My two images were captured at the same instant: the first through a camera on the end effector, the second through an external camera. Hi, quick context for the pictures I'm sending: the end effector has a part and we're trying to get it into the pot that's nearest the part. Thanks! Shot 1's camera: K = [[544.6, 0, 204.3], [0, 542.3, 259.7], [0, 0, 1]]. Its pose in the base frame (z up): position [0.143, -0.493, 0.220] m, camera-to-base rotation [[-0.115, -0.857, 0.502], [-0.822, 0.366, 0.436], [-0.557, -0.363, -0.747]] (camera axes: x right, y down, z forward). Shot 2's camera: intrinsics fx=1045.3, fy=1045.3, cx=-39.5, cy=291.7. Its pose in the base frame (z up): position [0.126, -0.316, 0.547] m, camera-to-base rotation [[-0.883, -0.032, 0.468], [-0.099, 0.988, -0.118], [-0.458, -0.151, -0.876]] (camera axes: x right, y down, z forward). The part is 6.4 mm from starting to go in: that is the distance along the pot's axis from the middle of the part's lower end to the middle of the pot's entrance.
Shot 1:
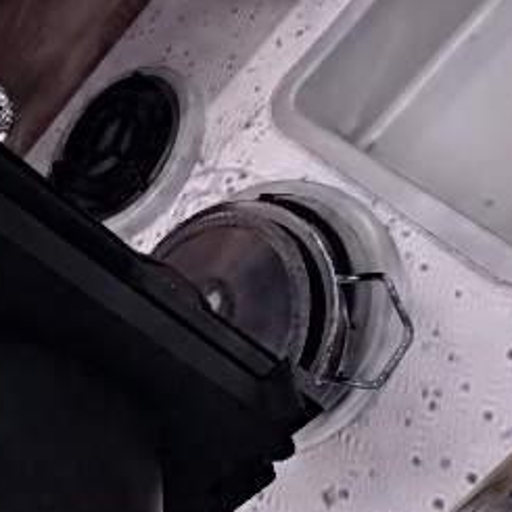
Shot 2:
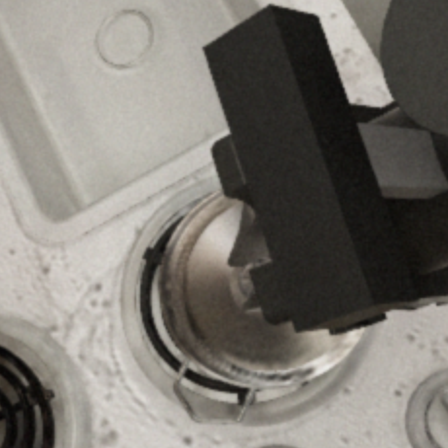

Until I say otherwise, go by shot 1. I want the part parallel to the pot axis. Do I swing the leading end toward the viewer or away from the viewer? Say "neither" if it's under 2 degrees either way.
away
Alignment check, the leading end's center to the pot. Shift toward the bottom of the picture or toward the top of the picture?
up
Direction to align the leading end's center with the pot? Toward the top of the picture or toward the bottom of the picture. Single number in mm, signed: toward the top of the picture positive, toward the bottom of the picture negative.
4.6
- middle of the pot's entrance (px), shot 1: (212, 315)
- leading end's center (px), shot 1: (200, 322)
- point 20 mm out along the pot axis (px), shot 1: (182, 300)
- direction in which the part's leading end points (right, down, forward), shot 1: [0.62, 0.38, 0.69]
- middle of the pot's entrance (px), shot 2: (263, 281)
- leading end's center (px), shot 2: (269, 283)
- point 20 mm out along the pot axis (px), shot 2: (254, 274)
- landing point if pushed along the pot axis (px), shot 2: (271, 286)
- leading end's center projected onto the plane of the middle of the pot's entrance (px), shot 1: (209, 327)
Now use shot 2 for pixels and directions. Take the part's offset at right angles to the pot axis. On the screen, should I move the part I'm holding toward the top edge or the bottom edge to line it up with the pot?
top
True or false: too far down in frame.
True
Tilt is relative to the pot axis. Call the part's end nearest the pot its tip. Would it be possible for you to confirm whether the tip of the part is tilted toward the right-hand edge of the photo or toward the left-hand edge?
It is tilted toward the right-hand edge.
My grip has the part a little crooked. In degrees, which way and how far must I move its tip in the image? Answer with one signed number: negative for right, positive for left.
4°
